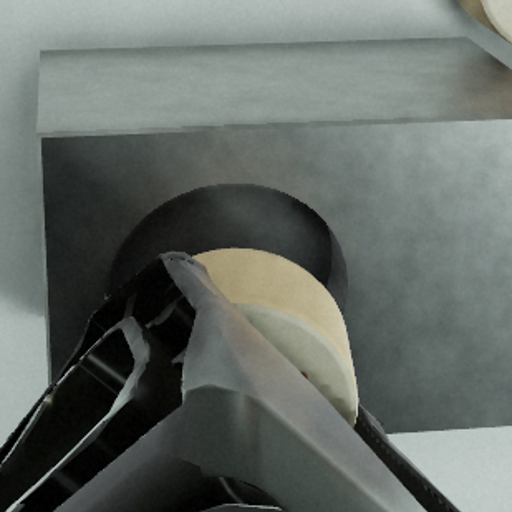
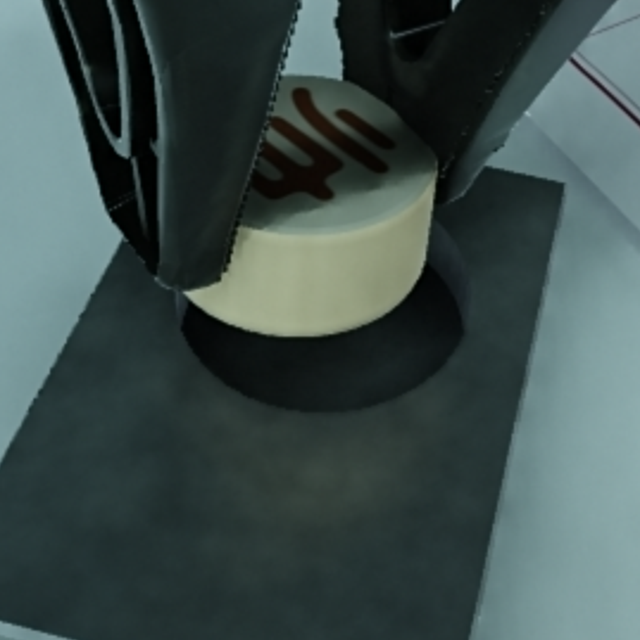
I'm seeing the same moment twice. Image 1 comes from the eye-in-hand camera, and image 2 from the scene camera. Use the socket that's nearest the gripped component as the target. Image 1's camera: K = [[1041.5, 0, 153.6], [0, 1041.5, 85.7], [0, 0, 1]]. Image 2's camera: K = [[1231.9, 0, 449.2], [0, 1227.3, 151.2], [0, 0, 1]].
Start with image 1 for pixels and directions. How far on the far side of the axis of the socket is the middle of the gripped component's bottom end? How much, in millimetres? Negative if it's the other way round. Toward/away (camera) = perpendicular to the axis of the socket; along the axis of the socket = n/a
2.9

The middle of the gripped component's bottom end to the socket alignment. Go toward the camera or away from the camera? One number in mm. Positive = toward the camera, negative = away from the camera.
2.9

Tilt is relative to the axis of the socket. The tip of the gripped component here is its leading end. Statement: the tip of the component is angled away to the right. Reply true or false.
true

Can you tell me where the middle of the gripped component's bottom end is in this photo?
(237, 340)

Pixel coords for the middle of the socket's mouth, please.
(227, 295)

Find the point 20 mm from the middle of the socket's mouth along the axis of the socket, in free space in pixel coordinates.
(259, 396)

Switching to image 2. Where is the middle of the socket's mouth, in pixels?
(325, 286)

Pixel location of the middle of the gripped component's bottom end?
(296, 250)

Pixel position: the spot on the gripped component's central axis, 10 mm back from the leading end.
(300, 167)

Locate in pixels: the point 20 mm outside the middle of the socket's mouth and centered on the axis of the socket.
(329, 145)

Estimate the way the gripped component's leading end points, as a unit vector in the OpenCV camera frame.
[-0.11, 0.80, 0.59]

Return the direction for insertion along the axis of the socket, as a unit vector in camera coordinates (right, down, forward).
[-0.09, 0.70, 0.71]

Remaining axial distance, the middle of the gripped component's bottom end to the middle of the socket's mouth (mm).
5.1 mm

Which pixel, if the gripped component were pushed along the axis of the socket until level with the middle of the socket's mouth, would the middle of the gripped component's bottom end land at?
(296, 283)

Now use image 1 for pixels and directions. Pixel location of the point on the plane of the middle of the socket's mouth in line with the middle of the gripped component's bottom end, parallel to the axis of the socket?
(230, 316)

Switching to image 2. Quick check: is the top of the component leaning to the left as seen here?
No.

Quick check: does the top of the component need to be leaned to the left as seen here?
Yes.
